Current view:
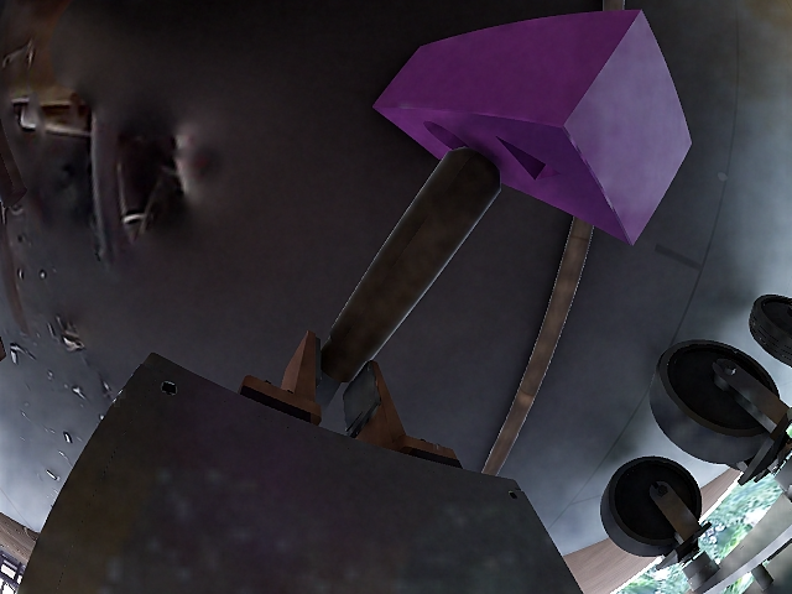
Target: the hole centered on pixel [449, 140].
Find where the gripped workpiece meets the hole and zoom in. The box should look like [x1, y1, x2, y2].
[300, 60, 590, 350]
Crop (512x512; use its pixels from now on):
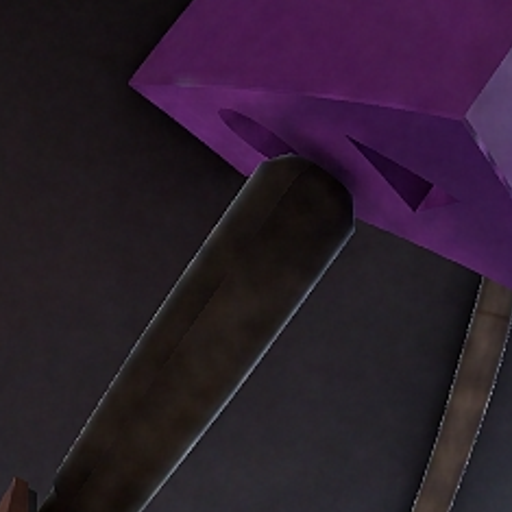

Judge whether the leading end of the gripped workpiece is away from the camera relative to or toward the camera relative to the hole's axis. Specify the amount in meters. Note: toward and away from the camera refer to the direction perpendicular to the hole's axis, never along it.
Hard to tell from this view: probably between 0.033 m toward and 0.020 m toward. A closer look or another angle would help.
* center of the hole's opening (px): (264, 142)
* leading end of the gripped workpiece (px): (320, 177)
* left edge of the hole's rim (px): (217, 110)
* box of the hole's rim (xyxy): [218, 108, 312, 177]
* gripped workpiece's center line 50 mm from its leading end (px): (206, 338)
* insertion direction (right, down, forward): [0.58, -0.78, -0.24]
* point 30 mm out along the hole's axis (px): (203, 225)
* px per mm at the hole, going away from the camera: 0.7
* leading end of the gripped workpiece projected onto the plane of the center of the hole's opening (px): (328, 166)
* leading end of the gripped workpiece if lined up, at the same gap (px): (257, 152)
